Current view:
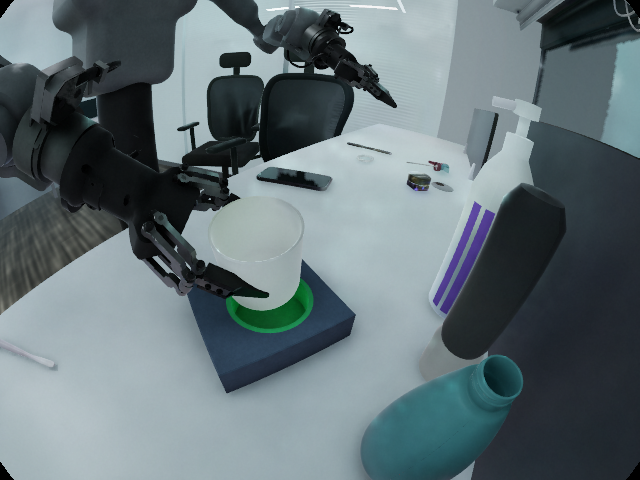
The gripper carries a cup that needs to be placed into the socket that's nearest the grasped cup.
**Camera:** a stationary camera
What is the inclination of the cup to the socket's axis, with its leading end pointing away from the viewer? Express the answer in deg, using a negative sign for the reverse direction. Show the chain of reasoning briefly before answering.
If it were straight, the cup would be seen about 48° from end-on
It's seen about 35° from end-on
Its top leans 48 - 35 = 13° toward the viewer, so its leading end points away from the viewer
Answer: +13
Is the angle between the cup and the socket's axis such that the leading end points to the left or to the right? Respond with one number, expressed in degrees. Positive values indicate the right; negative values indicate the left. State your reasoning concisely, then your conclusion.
Leading end at (263, 279)
50 mm back along its center line: (258, 247)
If it were straight, that would be at (261, 239)
The difference has a component of 2.8 px to the left
At about 1.1 px/mm, that's 2.8 / 1.1 = 2.5 mm
Its top leans asin(2.5 / 50) = 3° that way, so its leading end points to the right
Answer: +3
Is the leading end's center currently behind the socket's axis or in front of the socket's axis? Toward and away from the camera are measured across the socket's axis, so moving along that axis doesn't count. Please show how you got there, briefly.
Leading end at (263, 279), socket at (269, 297)
Gap along the axis ≈ 9.7 mm
Pushed straight in, it lands at (263, 286)
Its miss has a component of 11.9 px away from the viewer
Scale that way ≈ 0.68 px/mm
Offset = 11.9 / 0.68 = 17.5 mm
Answer: Behind
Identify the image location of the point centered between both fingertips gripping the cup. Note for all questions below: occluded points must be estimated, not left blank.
(274, 263)
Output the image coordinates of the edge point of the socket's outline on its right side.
(308, 295)
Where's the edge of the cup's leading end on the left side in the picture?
(227, 281)
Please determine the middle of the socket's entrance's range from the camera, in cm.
27.4 cm
